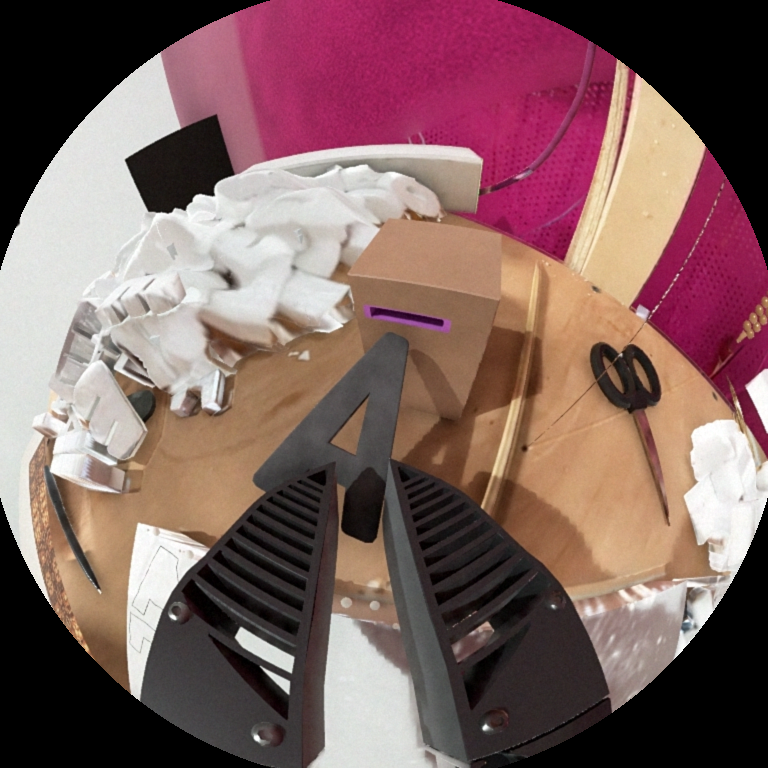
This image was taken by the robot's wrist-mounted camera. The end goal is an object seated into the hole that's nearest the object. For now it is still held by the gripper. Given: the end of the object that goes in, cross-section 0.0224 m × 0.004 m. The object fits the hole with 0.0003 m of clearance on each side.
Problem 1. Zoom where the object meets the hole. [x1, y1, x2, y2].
[290, 290, 540, 540]
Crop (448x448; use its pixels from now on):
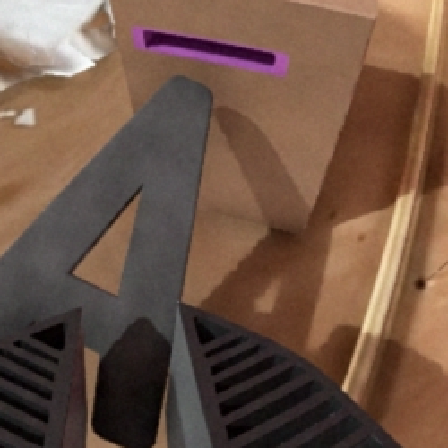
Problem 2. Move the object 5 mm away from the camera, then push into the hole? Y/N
No. That move goes the wrong way. Tilt the object's back end 5° right and 14° towards the camera, pivoting on its leading end. Roll it 15° counterclockwise, as seen from its back end. Shift the object 5 mm towards the camera. Then slide it straight in.
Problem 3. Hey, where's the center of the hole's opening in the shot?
(207, 50)
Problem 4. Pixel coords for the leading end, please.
(194, 84)
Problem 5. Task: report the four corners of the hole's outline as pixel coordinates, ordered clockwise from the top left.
(142, 29), (276, 53), (273, 73), (145, 48)
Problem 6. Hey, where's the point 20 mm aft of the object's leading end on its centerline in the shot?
(142, 187)
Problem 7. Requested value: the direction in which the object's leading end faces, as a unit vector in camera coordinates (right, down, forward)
[0.43, -0.87, 0.26]
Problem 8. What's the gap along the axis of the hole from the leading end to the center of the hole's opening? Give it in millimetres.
4 mm
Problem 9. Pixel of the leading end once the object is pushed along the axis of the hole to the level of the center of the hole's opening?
(201, 67)
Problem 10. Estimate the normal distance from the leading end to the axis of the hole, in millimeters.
5
